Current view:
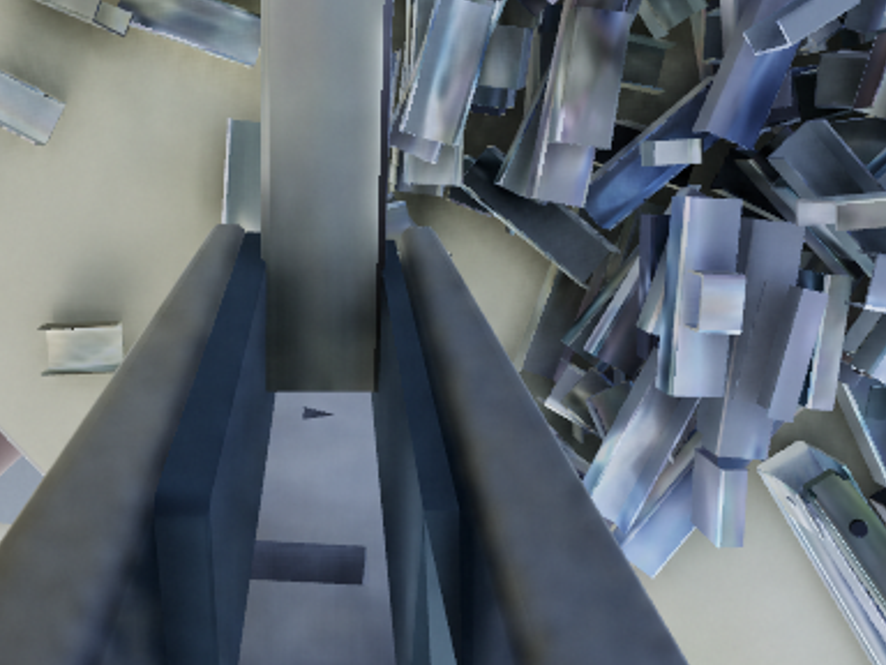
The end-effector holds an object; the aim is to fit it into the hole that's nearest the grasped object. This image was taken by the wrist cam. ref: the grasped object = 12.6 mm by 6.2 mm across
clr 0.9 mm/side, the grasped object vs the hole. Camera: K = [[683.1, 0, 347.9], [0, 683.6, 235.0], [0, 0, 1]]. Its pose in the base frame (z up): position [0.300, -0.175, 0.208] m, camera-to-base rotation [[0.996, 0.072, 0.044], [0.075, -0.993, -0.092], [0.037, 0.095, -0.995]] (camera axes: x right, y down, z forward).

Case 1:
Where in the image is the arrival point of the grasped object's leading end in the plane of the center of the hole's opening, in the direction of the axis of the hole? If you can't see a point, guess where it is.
[306, 581]
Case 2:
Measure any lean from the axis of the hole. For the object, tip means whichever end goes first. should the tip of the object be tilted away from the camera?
no
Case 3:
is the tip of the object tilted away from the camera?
yes
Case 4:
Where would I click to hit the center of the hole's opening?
[306, 561]
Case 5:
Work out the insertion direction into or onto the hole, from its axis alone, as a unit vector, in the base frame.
[0.00, -1.00, 0.00]
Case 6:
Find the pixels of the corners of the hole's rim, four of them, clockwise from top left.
[248, 539], [365, 546], [370, 585], [239, 578]
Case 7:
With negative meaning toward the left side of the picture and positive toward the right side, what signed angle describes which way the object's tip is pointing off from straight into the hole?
+3°
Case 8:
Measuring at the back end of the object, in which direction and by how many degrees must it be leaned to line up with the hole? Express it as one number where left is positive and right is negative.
-3°
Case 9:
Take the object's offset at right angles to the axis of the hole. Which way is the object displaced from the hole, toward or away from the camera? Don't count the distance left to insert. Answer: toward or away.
toward
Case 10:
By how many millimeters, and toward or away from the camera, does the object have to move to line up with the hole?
4 mm away from the camera.
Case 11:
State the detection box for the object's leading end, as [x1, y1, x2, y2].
[260, 370, 382, 392]
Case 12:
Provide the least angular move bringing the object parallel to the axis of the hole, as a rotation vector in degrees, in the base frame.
[-3, 0, -3]
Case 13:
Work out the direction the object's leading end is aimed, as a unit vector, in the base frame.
[0.06, -1.00, -0.06]
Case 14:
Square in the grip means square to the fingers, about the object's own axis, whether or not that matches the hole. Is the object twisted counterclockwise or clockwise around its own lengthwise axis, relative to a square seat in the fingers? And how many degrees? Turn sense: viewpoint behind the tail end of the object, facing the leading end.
Counterclockwise, 1 degree
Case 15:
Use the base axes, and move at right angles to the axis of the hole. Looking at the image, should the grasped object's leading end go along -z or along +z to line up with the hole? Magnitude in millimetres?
-z, 4 mm
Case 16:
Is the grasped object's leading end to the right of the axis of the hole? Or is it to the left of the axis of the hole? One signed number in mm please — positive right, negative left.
0
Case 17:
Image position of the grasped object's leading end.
[321, 380]
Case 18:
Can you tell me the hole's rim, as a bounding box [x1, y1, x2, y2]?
[239, 539, 370, 585]
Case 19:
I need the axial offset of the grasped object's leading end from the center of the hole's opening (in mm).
23 mm
